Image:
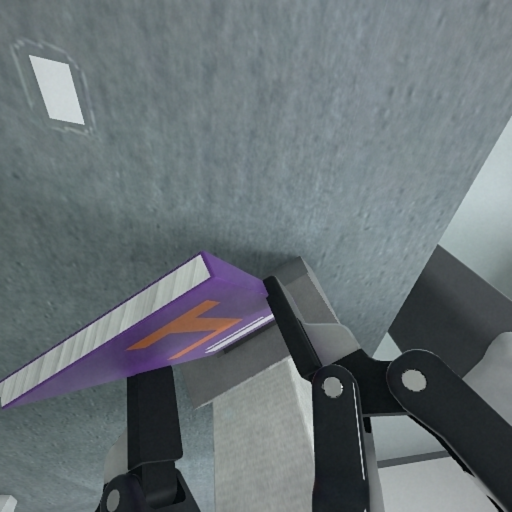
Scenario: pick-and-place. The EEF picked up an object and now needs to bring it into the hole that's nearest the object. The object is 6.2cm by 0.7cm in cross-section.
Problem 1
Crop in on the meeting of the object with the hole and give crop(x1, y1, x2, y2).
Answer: crop(70, 190, 360, 480)
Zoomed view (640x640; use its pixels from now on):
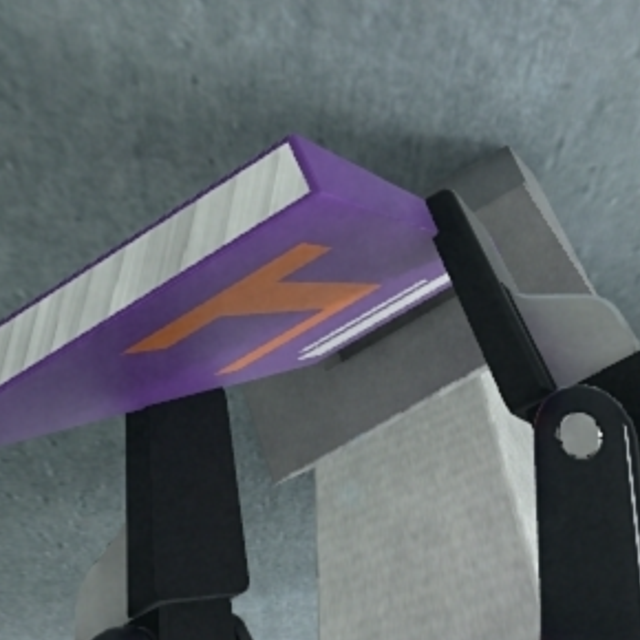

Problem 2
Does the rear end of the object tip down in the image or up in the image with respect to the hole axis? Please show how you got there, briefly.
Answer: Leading end at (400, 299)
50 mm back along its center line: (322, 303)
If it were straight, that would be at (319, 284)
The difference has a component of 18.4 px down in the image
At about 5.16 px/mm, that's 18.4 / 5.16 = 3.6 mm
Its rear end leans asin(3.6 / 50) = 4° that way, so its leading end points up in the image
=> down

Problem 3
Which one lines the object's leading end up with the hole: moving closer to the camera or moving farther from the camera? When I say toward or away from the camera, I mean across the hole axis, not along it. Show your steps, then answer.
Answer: Leading end at (400, 299), hole at (406, 310)
Gap along the axis ≈ 15.2 mm
Pushed straight in, it lands at (416, 302)
Its miss has a component of 9.2 px closer to the camera
Scale that way ≈ 3.14 px/mm
Offset = 9.2 / 3.14 = 2.9 mm
=> farther

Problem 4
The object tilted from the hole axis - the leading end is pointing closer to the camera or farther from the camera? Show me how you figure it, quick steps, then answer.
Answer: If it were straight, the object would be seen about 19° from end-on
It's seen about 18° from end-on
Its rear end leans 19 - 18 = 1° closer to the camera, so its leading end points farther from the camera
=> farther
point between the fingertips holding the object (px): (301, 277)
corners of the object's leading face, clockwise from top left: (304, 340), (489, 233), (502, 255), (314, 363)
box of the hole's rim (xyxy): [316, 246, 501, 372]
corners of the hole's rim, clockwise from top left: (316, 348), (488, 246), (501, 269), (325, 372)
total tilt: 4°
